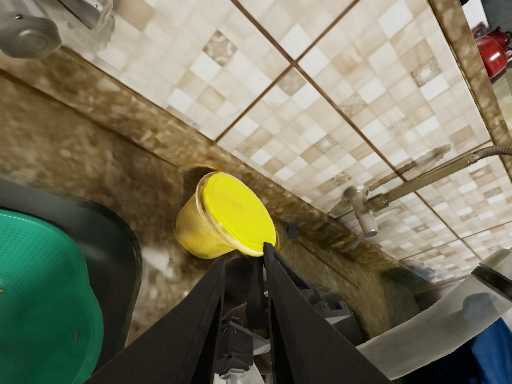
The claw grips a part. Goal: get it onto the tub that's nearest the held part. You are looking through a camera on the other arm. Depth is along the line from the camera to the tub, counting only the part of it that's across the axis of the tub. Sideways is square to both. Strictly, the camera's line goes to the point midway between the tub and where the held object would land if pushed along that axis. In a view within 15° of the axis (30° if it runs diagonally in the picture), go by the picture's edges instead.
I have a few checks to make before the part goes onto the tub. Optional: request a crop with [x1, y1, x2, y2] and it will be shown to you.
[150, 140, 320, 310]
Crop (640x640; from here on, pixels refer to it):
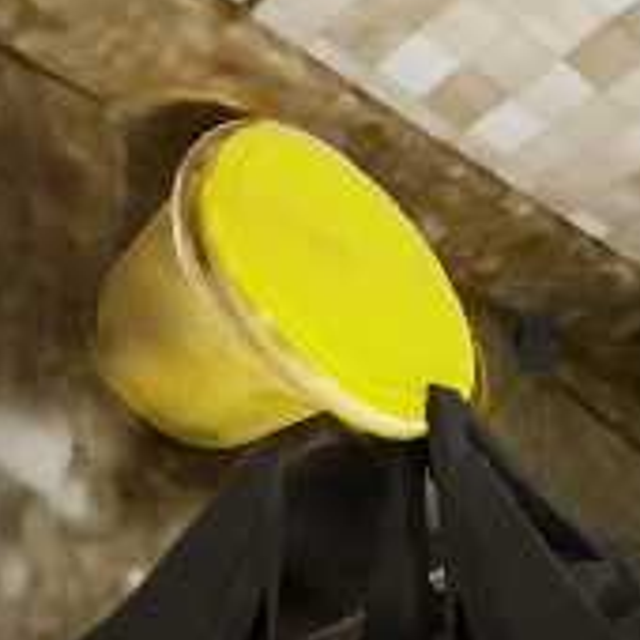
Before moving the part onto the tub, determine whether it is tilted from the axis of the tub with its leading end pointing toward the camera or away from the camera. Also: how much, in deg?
toward, 10.0 deg
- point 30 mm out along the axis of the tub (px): [372, 212]
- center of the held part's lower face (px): [336, 279]
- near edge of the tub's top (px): [218, 320]
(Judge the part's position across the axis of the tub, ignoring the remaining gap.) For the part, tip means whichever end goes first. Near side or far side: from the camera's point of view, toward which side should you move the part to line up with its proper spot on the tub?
Far side
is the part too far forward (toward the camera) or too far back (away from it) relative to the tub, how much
too far forward, 15.2 mm
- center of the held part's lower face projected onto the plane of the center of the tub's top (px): [312, 296]
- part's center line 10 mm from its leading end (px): [357, 262]
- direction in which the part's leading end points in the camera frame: [-0.71, 0.59, 0.39]
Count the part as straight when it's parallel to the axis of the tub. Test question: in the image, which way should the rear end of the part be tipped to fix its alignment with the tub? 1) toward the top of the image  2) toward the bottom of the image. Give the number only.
2
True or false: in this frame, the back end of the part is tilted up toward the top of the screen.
True
